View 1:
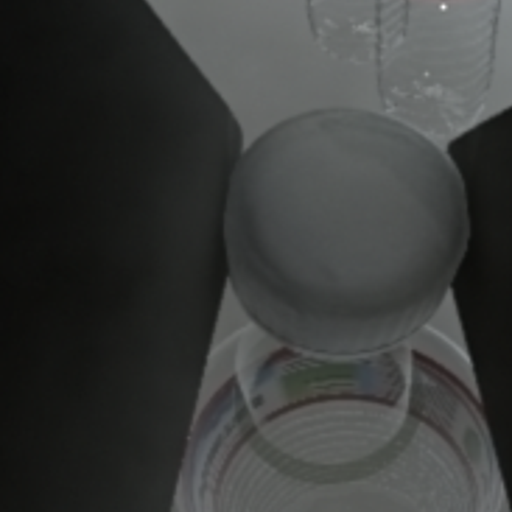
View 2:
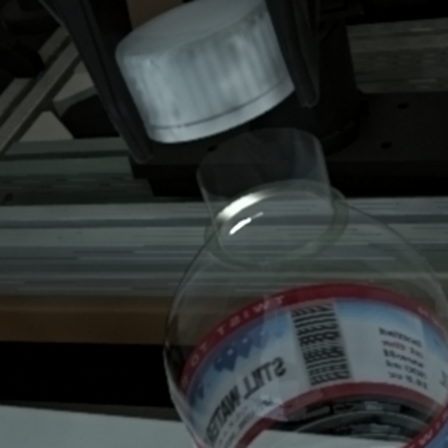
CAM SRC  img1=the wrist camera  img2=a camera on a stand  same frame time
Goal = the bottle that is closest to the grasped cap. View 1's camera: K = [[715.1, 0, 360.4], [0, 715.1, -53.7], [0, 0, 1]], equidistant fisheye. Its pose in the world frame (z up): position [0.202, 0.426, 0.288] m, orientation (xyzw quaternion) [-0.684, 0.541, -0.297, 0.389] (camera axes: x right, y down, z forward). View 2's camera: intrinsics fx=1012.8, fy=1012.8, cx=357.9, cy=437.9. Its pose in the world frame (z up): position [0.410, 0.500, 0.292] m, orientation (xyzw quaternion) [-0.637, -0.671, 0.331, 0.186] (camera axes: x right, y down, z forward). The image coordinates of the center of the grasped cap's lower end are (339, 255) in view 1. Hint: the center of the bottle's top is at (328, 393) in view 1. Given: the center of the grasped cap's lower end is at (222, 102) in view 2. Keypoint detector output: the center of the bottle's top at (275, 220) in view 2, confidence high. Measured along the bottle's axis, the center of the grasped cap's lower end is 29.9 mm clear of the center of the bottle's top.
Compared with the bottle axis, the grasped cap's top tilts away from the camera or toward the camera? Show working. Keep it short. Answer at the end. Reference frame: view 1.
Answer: If it were straight, the grasped cap would be seen about 34° from end-on
It's seen about 26° from end-on
Its top leans 34 - 26 = 8° toward the camera, so its leading end points away from the camera
So: Toward

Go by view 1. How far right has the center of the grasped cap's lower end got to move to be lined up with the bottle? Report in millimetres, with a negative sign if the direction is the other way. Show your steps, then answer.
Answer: Leading end at (339, 255), bottle at (328, 393)
Gap along the axis ≈ 29.9 mm
Pushed straight on, it lands at (346, 355)
Its miss has a component of 22.3 px right
Scale that way ≈ 6.45 px/mm
Offset = 22.3 / 6.45 = 3.5 mm
So: -3.5

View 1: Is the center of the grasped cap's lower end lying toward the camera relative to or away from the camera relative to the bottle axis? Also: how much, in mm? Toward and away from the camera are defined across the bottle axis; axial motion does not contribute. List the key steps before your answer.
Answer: View 1: leading end at (339, 255), bottle at (328, 393)
View 2: leading end at (222, 102), bottle at (275, 220)
Let g be the gap along the axis, d the offset away from view 1's camera, and s the offset to the right in view 1
s ≈ 3.5 mm
In view 1 it looks 17.6 mm out along the axis: 0.39 g + 0.92 d - 0.03 s = 17.6
In view 2 it looks 21.6 mm out along the axis: 0.84 g - 0.54 d - 0.01 s = 21.6
Solving: g = 30.0 mm, d = 6.5 mm
So: 6.5 mm away

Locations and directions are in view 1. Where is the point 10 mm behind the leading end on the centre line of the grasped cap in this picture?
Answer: (345, 218)

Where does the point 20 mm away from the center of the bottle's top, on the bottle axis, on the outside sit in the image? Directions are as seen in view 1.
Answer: (320, 337)

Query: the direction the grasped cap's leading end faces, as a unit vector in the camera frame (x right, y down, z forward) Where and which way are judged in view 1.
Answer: [-0.10, 0.76, 0.64]

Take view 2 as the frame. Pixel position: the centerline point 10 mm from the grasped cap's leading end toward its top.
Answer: (200, 46)

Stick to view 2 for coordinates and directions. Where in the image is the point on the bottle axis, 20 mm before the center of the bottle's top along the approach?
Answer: (250, 130)

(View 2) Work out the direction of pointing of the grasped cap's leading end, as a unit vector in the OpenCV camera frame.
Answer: [0.30, 0.75, 0.59]

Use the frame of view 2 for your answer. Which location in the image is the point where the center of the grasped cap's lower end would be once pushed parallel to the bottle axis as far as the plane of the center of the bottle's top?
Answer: (263, 242)
